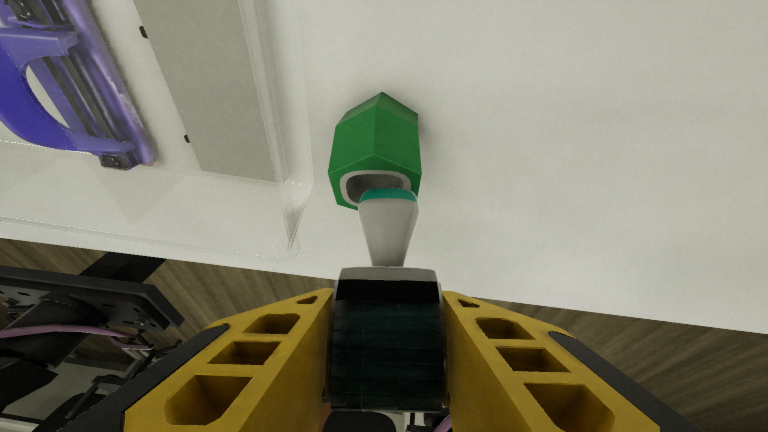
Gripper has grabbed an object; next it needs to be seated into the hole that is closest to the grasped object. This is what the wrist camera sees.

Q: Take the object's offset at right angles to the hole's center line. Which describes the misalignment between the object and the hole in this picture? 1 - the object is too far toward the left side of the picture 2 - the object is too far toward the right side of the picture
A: 2
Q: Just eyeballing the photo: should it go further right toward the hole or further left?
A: It should go further left.
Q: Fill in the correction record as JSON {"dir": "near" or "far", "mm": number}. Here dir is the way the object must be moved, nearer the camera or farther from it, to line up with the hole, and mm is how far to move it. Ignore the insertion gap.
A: {"dir": "far", "mm": 1.9}
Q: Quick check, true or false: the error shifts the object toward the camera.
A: True
